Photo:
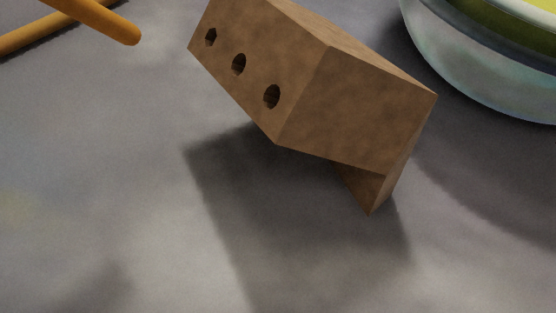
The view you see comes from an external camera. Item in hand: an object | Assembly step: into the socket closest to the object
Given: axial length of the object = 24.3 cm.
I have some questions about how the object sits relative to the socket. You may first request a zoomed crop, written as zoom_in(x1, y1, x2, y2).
zoom_in(10, 0, 280, 270)
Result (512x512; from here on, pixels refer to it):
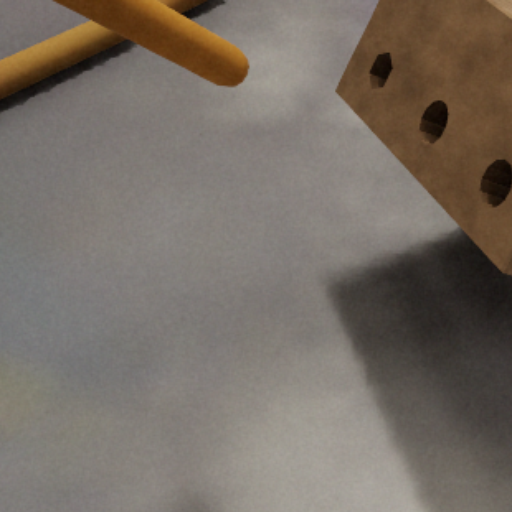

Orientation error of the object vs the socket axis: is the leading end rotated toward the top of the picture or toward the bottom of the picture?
down

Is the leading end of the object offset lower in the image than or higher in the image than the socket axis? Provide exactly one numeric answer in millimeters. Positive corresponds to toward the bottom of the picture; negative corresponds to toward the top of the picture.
3.2

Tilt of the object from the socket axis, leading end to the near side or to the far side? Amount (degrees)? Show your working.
If it were straight, the object would be seen about 66° from end-on
It's seen about 51° from end-on
Its back end leans 66 - 51 = 15° to the near side, so its leading end points to the far side
=> 15° to the far side

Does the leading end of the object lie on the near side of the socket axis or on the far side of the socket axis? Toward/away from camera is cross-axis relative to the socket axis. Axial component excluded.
far side

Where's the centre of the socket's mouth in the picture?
(433, 122)

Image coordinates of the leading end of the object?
(236, 71)

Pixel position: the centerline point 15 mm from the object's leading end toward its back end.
(161, 30)

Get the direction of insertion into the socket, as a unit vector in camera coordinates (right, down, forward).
[0.74, 0.20, 0.64]

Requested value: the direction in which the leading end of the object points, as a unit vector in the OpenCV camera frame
[0.51, 0.23, 0.83]

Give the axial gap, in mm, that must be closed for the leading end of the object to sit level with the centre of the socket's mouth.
34.8 mm

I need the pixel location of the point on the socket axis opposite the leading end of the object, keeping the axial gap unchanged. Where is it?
(252, 54)

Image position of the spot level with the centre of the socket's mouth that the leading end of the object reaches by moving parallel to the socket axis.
(416, 136)
